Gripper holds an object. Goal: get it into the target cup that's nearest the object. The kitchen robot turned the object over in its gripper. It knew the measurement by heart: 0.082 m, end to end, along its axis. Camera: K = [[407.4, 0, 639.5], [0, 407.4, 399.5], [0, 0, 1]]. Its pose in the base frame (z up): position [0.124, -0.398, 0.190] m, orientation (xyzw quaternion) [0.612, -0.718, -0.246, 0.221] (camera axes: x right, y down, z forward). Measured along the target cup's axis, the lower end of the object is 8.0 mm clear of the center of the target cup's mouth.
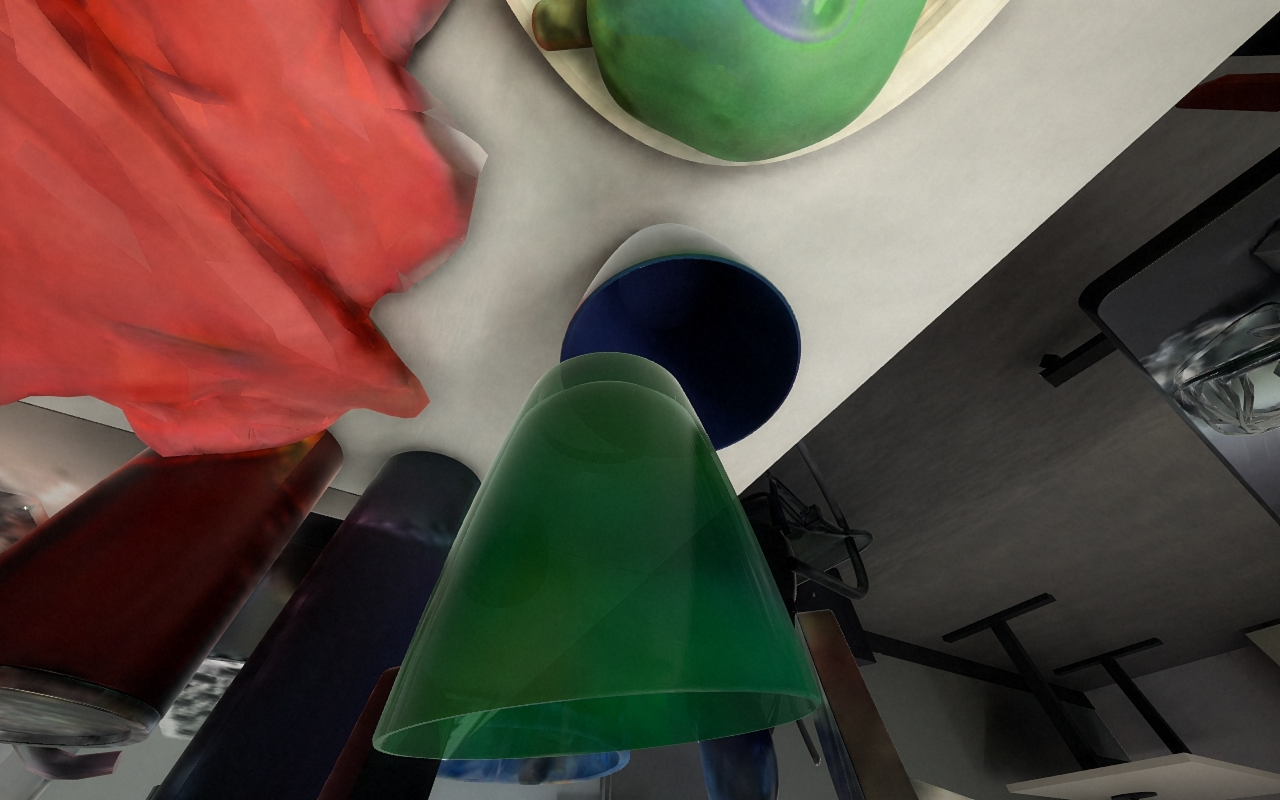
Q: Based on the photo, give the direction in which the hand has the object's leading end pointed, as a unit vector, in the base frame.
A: [0.13, 0.04, -0.99]
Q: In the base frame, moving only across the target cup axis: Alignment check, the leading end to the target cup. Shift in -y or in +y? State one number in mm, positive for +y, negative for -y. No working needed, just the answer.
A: -24.9
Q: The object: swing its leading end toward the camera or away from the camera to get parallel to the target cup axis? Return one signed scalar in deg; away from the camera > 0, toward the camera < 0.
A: 7
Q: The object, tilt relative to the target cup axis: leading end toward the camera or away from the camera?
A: toward
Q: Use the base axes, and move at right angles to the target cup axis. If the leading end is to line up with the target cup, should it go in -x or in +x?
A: +x
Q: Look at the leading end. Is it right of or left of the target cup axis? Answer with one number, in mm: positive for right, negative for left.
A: -24.2
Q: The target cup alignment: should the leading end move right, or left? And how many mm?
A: 24.2 mm right
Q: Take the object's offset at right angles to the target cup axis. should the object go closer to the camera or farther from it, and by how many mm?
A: closer to the camera, 8.1 mm
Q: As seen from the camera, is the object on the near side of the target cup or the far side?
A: far
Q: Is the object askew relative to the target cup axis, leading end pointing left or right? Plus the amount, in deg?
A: 3° left
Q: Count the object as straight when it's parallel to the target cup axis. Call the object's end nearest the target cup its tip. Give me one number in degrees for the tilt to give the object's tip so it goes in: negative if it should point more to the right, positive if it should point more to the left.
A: -3°
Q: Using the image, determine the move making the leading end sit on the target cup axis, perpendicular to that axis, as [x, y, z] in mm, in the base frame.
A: [5.3, -24.9, 0.0]
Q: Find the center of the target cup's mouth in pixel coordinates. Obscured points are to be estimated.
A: [680, 373]
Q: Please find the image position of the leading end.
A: [607, 411]
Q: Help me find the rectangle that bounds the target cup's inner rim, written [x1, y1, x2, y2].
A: [565, 259, 797, 453]
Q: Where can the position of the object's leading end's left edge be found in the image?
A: [529, 417]
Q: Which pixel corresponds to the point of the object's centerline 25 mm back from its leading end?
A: [609, 475]
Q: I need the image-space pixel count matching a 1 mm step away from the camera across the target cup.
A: 2.5
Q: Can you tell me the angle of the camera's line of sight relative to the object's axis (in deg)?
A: 47
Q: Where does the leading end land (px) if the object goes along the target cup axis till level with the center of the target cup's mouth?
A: [609, 395]
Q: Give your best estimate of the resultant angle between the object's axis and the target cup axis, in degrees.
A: 8
